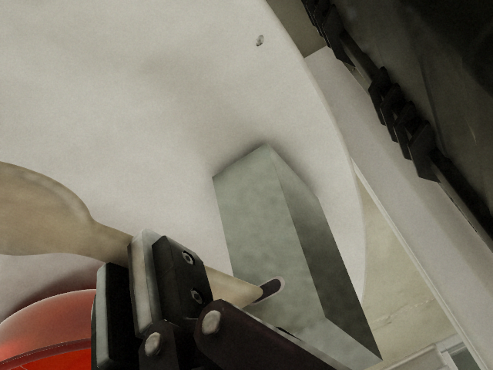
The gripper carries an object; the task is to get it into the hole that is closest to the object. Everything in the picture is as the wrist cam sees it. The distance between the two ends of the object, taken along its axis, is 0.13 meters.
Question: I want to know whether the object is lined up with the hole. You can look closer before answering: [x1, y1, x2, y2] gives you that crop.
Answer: [180, 230, 300, 350]
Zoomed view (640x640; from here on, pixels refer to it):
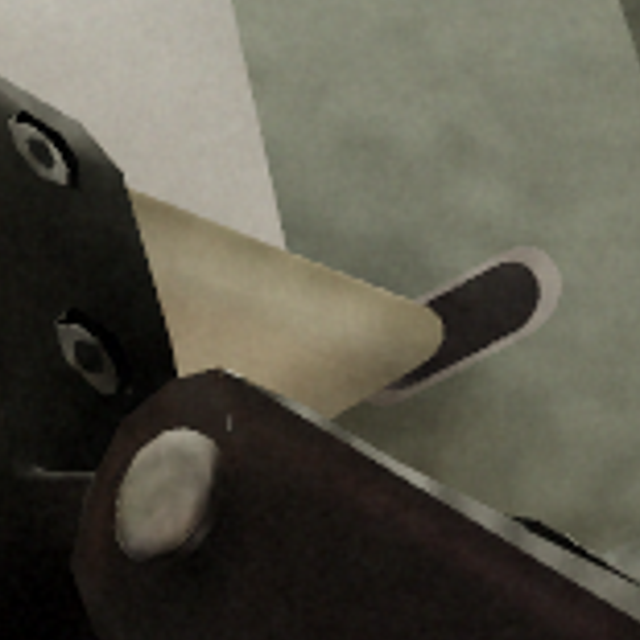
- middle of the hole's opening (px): [453, 325]
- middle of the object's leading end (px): [375, 368]
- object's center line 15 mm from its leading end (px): [249, 323]
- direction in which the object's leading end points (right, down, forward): [0.59, 0.37, 0.71]
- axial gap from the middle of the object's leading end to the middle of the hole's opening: 1.1 mm
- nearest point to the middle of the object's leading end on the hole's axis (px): [445, 320]
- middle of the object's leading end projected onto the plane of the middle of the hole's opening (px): [383, 373]

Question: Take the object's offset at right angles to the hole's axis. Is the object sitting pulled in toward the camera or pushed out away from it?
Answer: Pushed out away from the camera, 3.1 mm.

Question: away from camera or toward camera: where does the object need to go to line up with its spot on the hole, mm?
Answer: toward camera, 3.1 mm

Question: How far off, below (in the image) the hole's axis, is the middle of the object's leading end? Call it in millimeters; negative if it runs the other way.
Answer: 5.8

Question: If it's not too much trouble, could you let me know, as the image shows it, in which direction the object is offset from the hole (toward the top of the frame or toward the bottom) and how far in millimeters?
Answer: Toward the bottom of the frame, 5.8 mm
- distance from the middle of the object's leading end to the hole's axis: 6.6 mm
